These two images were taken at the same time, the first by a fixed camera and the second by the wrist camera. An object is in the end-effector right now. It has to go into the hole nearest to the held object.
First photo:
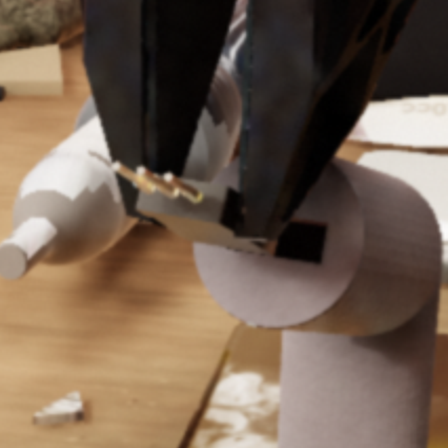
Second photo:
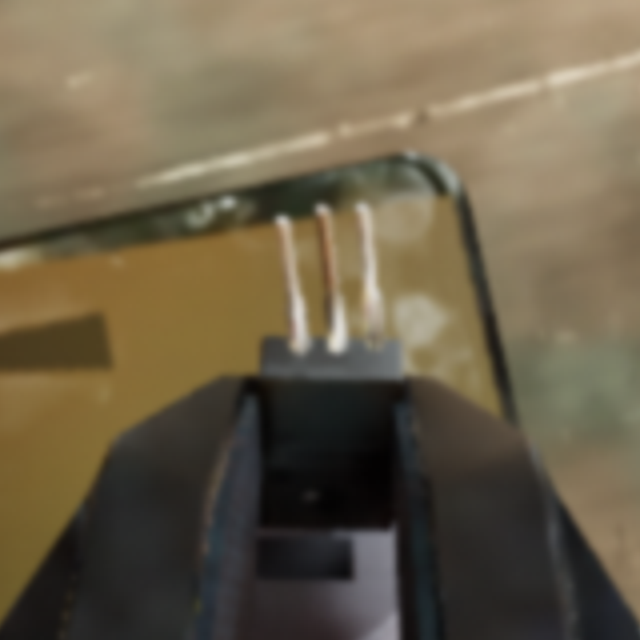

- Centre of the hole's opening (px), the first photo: (276, 236)
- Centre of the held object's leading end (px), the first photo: (234, 231)
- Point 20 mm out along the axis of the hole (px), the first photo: (216, 224)
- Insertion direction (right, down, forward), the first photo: [0.45, -0.04, 0.89]
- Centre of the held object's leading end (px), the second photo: (321, 508)
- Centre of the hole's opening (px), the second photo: (278, 557)
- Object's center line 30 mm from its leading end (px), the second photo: (322, 226)
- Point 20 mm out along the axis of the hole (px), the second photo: (279, 360)
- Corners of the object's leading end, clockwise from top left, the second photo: (252, 486), (393, 489), (393, 531), (248, 528)
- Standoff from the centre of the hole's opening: 5 mm
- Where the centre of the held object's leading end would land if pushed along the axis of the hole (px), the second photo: (320, 556)
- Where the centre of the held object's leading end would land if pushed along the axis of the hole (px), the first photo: (249, 234)

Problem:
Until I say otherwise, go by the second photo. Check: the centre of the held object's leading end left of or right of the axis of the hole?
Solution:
Right

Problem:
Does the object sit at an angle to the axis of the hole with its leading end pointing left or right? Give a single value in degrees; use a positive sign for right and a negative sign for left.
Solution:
+1

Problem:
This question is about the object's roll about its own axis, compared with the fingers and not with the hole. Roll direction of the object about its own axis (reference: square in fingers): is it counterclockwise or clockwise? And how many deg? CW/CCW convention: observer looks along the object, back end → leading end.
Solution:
Clockwise, 1°

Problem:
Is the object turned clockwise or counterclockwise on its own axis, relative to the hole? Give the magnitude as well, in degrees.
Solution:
Clockwise, 1°

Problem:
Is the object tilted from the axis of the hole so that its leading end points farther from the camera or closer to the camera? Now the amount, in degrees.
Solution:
Farther, 8°

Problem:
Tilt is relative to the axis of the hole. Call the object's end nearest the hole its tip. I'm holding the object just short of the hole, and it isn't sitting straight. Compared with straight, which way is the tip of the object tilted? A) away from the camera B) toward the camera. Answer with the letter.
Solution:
A

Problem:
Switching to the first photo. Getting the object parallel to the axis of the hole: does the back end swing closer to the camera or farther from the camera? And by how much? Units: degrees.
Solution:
0°
